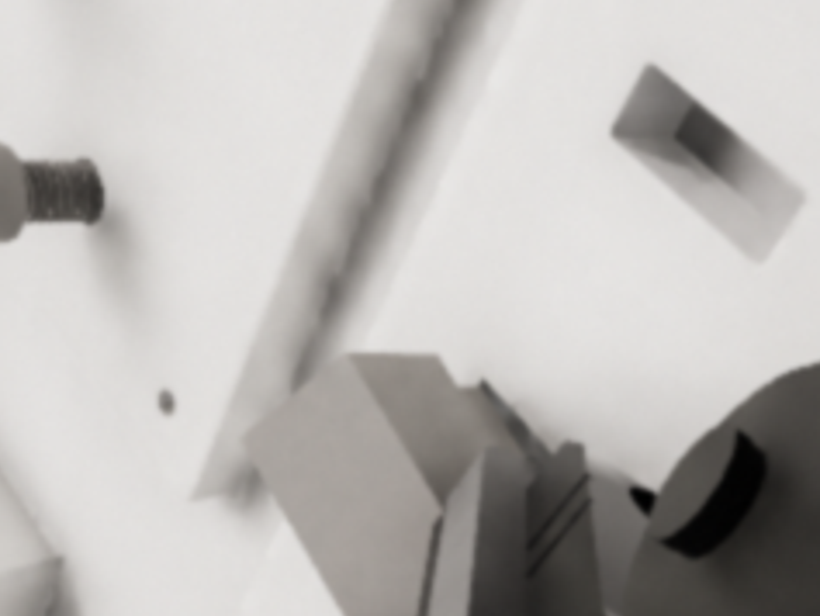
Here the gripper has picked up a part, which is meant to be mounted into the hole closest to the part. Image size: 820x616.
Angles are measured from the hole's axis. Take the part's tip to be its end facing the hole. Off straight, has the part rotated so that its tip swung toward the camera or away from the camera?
Away from the camera
